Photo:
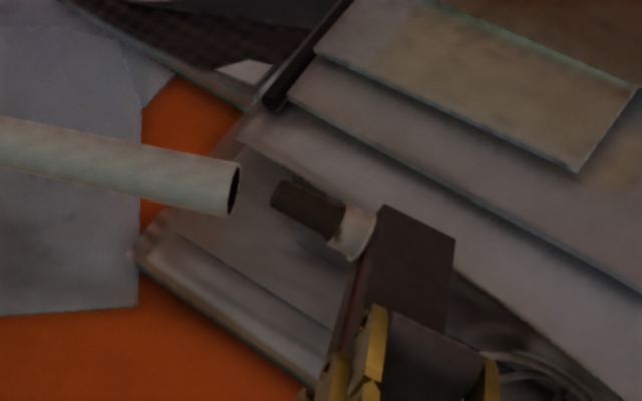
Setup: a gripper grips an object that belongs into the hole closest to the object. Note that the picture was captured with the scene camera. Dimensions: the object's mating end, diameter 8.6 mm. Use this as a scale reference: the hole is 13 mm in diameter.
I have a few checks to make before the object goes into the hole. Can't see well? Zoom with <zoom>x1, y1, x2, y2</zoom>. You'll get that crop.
<zoom>200, 30, 430, 260</zoom>
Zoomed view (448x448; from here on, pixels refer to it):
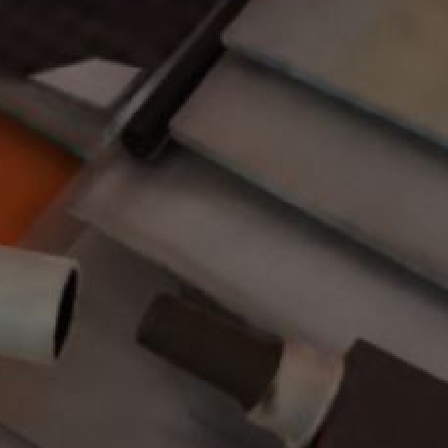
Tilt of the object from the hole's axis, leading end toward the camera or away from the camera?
Toward
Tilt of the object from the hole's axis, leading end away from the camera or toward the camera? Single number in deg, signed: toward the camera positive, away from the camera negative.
19
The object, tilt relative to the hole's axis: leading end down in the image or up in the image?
Up
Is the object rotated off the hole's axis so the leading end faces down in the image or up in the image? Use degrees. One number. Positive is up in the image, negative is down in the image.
15
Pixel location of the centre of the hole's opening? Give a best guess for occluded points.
(66, 313)
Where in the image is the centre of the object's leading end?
(147, 316)
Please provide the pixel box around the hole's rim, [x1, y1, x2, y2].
[53, 268, 78, 359]
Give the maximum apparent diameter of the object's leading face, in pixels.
59 px
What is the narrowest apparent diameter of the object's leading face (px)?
10 px
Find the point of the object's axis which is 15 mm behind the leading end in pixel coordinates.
(241, 365)
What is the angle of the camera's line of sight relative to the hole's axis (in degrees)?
79 degrees
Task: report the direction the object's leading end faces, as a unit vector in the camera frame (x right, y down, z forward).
[-0.87, -0.45, -0.20]
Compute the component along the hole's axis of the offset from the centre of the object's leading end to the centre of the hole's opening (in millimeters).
11.7 mm
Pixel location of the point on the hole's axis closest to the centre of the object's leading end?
(146, 330)
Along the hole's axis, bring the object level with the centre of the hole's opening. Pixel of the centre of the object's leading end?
(66, 299)
